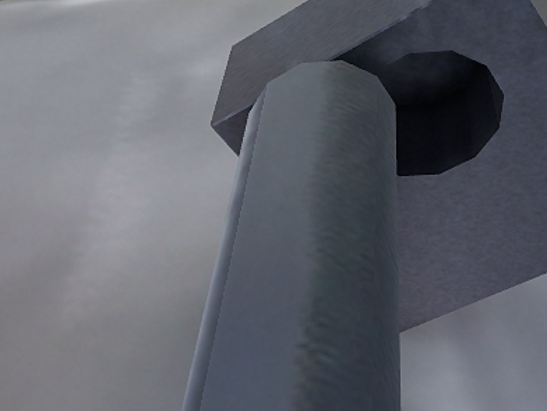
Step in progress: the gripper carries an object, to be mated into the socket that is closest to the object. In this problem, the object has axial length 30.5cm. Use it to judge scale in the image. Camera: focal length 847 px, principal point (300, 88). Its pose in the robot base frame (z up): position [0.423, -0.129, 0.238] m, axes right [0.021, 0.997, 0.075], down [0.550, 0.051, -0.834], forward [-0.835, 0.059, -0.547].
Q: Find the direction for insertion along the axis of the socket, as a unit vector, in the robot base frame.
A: [-1.00, 0.09, 0.00]

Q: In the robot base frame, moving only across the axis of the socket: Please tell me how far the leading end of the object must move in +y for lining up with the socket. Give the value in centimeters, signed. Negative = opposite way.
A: 2.6

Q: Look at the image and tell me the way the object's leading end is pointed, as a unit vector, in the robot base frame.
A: [-0.99, 0.09, -0.03]

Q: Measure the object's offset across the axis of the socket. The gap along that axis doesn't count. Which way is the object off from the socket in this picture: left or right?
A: left

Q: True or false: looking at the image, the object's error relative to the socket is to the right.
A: False

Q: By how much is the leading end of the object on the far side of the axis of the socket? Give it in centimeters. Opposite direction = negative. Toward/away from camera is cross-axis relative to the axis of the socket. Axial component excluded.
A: -0.3

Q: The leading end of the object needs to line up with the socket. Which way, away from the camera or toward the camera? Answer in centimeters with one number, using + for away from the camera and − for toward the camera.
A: 0.3

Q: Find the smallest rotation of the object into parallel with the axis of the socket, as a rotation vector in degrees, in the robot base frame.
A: [0, 2, 0]

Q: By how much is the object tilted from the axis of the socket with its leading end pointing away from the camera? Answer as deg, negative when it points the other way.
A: 2

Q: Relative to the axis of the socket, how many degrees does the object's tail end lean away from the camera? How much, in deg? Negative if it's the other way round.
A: -2

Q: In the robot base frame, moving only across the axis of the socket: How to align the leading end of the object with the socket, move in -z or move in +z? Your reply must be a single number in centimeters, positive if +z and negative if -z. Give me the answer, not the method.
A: 0.0

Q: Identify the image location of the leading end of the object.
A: (321, 124)

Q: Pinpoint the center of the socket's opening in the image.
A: (424, 116)

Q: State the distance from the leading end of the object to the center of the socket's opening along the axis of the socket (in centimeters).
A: 0.7 cm

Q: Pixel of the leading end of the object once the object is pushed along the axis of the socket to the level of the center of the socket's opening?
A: (322, 107)

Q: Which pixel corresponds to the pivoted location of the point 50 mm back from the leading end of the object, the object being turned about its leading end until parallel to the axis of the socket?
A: (308, 272)
